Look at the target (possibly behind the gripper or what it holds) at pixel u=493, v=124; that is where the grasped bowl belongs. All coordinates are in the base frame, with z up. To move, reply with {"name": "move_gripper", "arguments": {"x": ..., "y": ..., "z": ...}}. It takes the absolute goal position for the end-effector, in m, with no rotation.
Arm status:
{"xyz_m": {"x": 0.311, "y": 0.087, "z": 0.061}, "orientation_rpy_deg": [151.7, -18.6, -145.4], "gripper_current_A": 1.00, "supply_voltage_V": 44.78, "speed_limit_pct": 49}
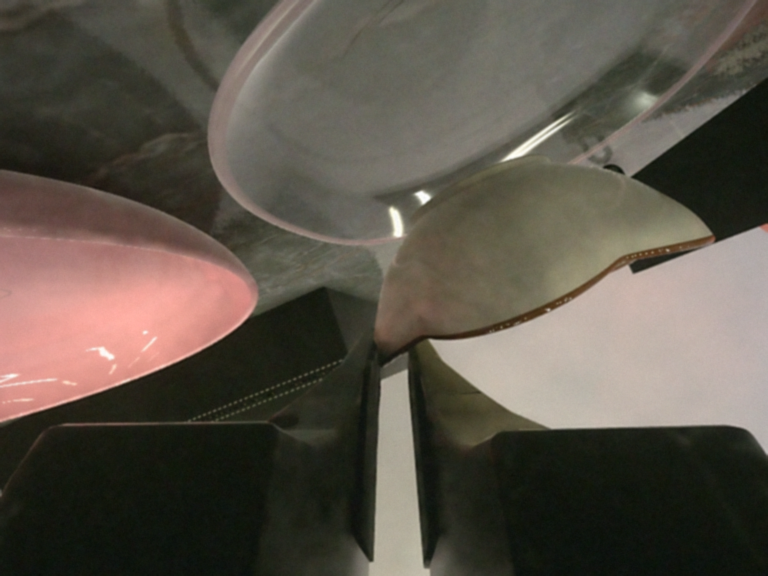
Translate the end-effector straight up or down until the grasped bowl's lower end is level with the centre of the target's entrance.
{"name": "move_gripper", "arguments": {"x": 0.311, "y": 0.087, "z": 0.051}}
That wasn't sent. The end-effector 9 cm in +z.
{"name": "move_gripper", "arguments": {"x": 0.311, "y": 0.087, "z": 0.151}}
